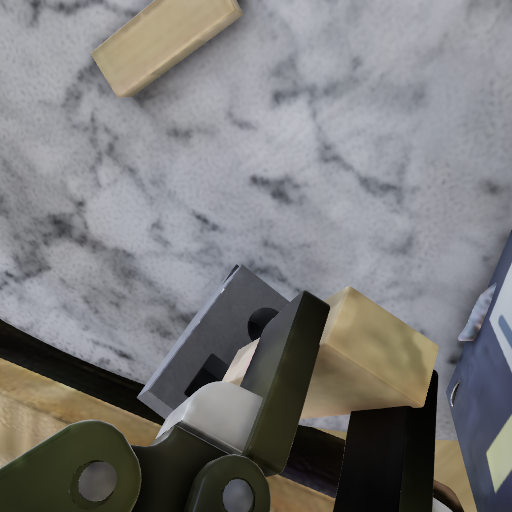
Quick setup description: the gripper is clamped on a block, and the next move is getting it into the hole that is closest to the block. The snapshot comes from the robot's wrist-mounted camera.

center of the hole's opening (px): [226, 394]
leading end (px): [257, 385]
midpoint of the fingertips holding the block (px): [347, 346]
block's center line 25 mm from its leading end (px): [286, 375]
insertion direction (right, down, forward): [-0.36, 0.37, 0.85]
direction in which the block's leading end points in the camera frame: [-0.35, 0.37, 0.86]
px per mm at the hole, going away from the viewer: 2.4
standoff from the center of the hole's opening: 27 mm
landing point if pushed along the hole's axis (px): [233, 392]
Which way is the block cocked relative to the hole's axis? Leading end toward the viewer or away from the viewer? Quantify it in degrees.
away, 1°
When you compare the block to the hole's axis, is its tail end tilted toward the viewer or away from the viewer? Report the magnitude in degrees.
toward, 1°
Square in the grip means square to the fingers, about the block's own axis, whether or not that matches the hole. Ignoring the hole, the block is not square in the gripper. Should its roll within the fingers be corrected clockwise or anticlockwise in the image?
Anticlockwise
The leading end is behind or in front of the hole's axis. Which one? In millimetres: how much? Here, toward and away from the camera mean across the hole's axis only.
behind, 3 mm
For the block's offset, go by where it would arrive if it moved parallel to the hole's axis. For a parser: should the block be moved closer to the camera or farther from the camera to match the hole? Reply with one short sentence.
It should be moved closer to the camera.
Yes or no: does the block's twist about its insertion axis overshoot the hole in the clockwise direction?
No
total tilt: 1°
